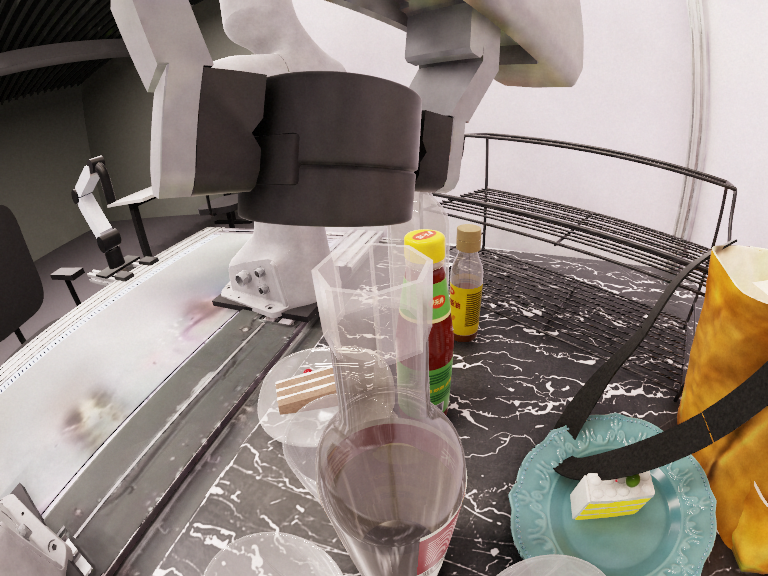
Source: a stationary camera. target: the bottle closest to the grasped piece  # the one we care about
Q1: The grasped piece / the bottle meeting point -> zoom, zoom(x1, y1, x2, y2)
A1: zoom(130, 0, 580, 450)
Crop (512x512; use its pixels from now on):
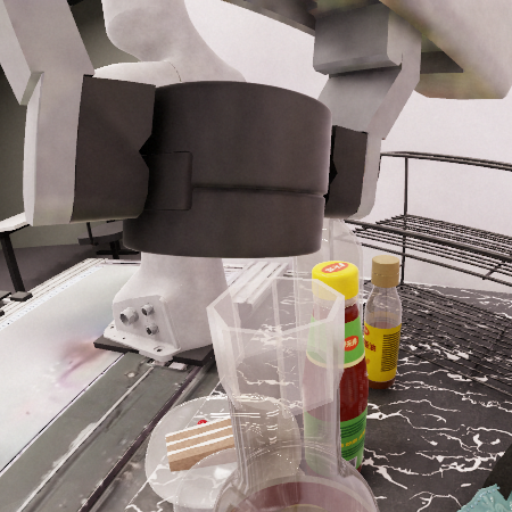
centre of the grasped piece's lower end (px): (221, 243)
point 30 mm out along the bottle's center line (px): (263, 155)
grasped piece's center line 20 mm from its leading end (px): (228, 125)
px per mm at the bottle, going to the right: 4.8

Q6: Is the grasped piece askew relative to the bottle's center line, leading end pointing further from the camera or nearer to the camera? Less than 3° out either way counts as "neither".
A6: nearer

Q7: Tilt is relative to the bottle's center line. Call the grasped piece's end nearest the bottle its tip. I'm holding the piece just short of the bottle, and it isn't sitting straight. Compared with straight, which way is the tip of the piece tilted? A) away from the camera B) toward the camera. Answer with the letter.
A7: B
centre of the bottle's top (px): (275, 301)
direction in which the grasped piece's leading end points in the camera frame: [-0.07, 0.94, 0.33]

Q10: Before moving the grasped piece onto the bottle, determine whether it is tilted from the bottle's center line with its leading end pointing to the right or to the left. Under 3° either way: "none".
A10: left

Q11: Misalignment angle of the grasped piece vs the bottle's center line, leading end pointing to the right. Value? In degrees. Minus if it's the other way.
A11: -9
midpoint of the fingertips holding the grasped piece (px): (220, 220)
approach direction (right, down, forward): [0.06, 0.87, 0.49]

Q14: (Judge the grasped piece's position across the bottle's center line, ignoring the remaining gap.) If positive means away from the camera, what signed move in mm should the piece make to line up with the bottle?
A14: +10.2 mm

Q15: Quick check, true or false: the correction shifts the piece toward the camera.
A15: False
